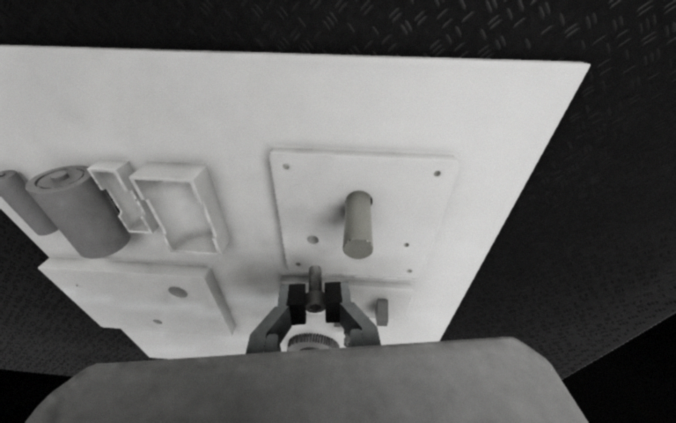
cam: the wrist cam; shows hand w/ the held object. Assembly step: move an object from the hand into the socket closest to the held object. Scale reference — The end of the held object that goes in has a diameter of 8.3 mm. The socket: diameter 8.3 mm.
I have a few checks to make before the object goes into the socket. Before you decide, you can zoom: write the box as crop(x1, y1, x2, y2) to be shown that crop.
crop(240, 220, 350, 330)
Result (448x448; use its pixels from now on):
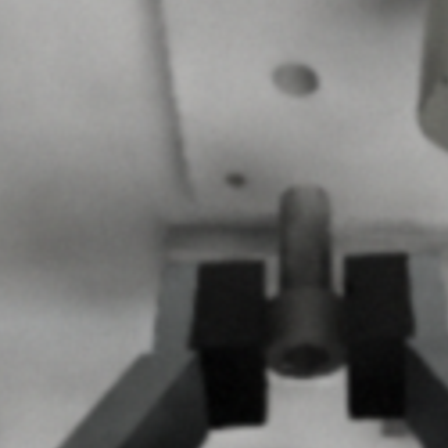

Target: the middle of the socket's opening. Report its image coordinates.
[295, 81]

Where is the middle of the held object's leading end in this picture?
[305, 199]

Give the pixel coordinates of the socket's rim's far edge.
[292, 96]

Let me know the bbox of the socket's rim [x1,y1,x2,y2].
[272, 64, 317, 97]

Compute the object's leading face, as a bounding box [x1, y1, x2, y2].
[279, 183, 330, 214]

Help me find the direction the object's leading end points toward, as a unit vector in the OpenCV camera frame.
[-0.07, -0.66, 0.75]

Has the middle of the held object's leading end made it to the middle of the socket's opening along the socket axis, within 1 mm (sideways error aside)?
no

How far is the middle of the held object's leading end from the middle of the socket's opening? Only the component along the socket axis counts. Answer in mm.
25.0 mm

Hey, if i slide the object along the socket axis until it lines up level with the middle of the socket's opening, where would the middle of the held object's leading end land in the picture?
[322, 90]

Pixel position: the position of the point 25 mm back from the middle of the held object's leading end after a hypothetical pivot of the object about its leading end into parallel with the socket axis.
[283, 334]

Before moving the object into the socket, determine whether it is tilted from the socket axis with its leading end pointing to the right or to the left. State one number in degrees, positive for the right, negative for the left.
-8

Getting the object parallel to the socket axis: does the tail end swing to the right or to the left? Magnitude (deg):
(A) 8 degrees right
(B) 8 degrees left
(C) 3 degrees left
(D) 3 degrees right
B

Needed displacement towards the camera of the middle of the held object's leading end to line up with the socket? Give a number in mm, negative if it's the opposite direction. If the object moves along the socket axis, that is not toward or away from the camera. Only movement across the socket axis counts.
1.3

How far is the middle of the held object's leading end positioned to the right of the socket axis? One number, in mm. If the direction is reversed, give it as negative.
5.4

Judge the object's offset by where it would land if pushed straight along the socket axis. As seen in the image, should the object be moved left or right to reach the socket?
Left
